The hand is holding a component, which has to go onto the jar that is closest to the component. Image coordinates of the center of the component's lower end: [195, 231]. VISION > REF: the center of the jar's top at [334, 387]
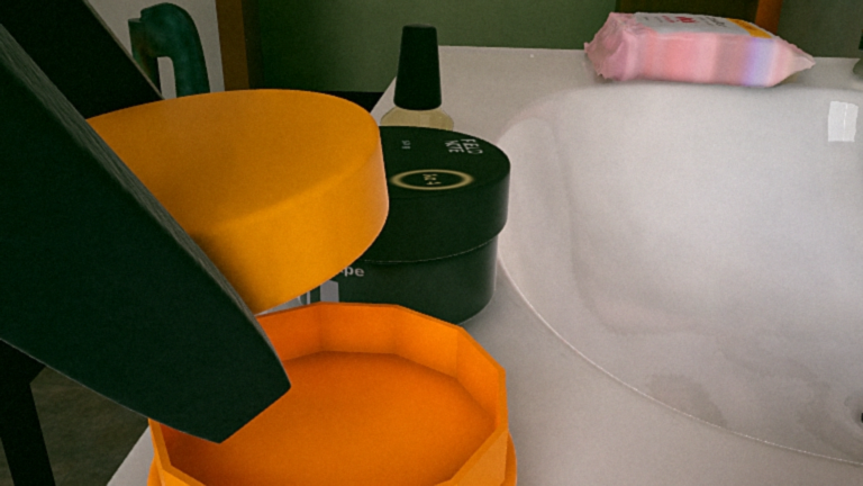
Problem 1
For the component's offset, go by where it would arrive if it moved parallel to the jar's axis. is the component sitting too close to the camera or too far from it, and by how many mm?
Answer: too far from the camera, 18.5 mm
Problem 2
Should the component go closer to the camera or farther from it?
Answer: Closer
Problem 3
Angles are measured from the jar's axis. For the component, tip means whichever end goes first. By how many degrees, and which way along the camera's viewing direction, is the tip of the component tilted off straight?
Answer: 2° away from the camera
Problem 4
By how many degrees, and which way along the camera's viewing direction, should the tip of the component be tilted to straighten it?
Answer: 2° toward the camera
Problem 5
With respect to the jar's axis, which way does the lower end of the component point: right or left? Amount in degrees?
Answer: Right, 7°
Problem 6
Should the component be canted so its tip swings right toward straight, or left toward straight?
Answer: Left
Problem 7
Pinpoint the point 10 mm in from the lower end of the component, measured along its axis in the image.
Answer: [181, 182]
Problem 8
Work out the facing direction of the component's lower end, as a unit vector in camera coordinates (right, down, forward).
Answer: [0.10, 0.88, 0.47]
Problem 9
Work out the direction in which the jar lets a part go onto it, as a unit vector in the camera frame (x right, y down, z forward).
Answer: [-0.01, 0.91, 0.42]
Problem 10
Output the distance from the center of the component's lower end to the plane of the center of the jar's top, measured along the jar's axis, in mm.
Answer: 26.3 mm
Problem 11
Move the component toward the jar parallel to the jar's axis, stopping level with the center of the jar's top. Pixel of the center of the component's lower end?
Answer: [210, 349]
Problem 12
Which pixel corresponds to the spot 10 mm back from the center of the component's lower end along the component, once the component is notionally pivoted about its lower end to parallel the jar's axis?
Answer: [188, 181]
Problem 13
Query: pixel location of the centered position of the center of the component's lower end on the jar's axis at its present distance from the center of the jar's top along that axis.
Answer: [327, 261]
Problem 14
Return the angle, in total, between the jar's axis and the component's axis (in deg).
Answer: 7°
